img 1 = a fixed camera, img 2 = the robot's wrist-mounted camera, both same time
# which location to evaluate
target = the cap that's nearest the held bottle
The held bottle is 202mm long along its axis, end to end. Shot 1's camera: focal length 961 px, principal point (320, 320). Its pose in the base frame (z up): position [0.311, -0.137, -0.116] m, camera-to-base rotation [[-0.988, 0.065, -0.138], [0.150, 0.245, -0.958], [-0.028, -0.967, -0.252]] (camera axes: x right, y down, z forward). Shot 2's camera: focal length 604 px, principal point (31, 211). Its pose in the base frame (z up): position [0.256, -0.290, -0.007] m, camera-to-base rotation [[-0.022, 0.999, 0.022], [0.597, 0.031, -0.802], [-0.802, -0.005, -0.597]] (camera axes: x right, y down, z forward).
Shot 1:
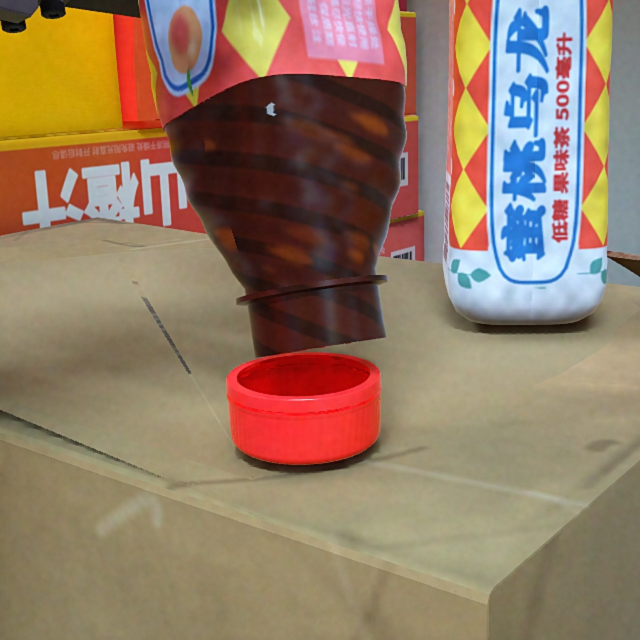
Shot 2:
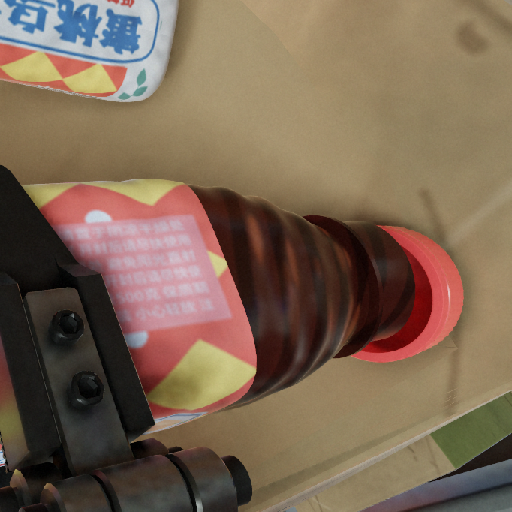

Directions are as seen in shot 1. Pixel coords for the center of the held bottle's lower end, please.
(320, 347)
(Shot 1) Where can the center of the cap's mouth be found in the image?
(303, 374)
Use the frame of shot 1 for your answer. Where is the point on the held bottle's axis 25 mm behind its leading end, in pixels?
(305, 251)
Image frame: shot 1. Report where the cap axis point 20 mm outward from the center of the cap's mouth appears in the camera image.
(300, 299)
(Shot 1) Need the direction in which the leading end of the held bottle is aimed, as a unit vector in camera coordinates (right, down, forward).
[0.15, 0.99, -0.04]
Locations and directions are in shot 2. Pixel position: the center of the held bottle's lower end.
(360, 280)
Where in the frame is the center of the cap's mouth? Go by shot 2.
(366, 293)
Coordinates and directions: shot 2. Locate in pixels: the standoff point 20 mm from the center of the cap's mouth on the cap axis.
(332, 298)
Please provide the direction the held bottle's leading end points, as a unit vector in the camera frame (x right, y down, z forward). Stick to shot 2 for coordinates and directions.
[0.94, -0.07, 0.33]
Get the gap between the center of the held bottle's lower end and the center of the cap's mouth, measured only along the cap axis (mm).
7
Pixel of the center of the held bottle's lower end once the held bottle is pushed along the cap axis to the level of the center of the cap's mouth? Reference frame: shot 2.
(372, 278)
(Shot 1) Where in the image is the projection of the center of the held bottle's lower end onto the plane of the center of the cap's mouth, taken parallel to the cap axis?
(321, 374)
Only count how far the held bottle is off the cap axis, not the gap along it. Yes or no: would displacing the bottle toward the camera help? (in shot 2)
No
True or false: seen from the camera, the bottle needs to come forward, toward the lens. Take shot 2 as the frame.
False
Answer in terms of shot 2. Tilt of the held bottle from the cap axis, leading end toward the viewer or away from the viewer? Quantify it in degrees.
18 degrees toward
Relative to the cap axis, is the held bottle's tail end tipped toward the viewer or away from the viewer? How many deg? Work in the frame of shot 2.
18 degrees away
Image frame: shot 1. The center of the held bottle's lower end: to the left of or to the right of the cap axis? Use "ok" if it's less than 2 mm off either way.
Right
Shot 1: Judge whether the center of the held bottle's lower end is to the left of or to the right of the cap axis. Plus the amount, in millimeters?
5 mm right
